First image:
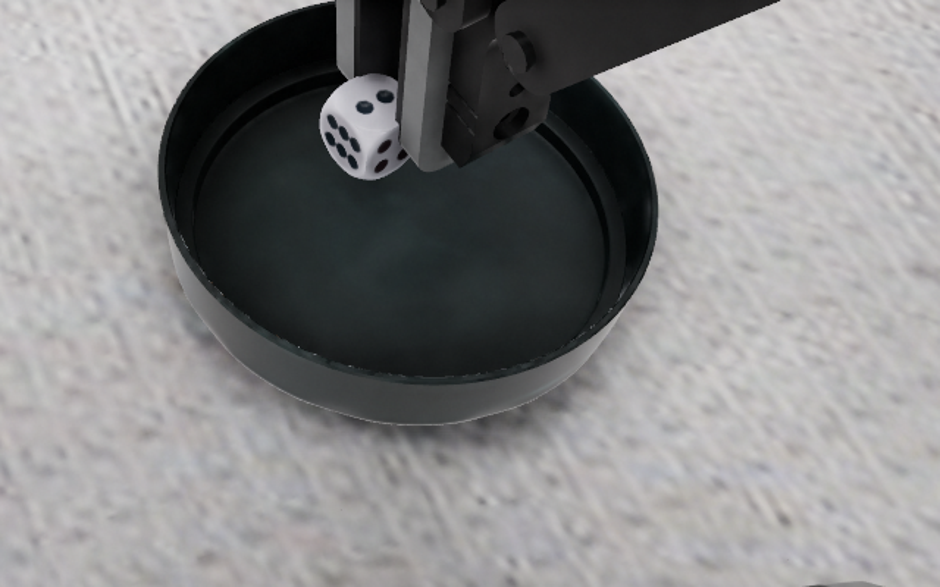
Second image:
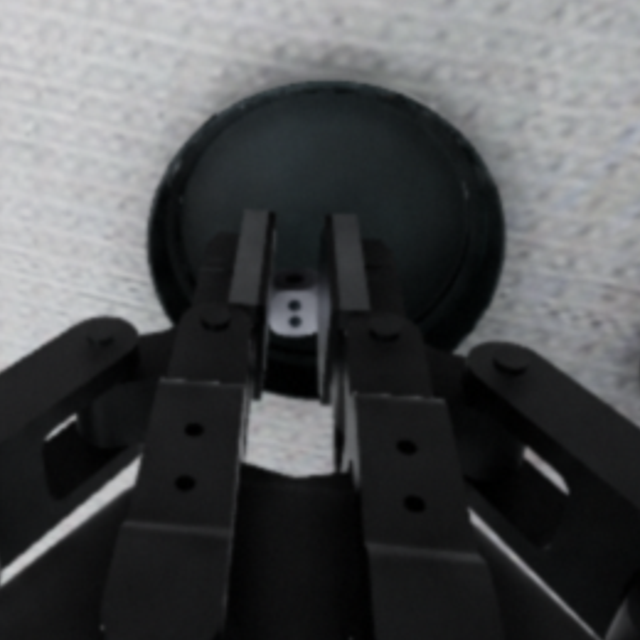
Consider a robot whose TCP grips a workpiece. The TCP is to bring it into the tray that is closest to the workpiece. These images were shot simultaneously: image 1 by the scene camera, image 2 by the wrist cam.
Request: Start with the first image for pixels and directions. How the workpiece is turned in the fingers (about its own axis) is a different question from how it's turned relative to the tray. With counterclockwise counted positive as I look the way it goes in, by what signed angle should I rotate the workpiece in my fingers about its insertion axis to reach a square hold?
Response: -5.8°
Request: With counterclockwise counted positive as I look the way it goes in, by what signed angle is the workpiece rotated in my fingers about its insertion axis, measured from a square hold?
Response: 5.8°
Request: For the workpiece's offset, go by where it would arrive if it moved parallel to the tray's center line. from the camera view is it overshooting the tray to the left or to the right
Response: to the left
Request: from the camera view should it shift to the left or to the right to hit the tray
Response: to the right
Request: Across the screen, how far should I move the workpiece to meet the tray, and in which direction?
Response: 8 mm to the right
